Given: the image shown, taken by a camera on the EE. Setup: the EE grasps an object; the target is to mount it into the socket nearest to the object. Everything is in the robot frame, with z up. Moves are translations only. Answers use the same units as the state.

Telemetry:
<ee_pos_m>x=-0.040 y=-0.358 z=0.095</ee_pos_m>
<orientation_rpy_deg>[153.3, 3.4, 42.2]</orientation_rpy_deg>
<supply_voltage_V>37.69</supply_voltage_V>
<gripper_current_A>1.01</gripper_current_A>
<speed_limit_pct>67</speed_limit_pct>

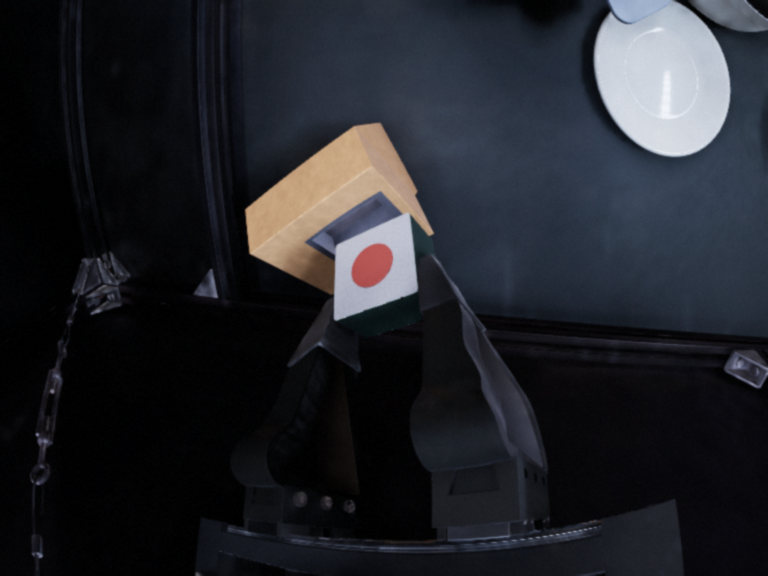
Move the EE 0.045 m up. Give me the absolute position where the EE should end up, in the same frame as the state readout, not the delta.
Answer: x=-0.040 y=-0.358 z=0.140
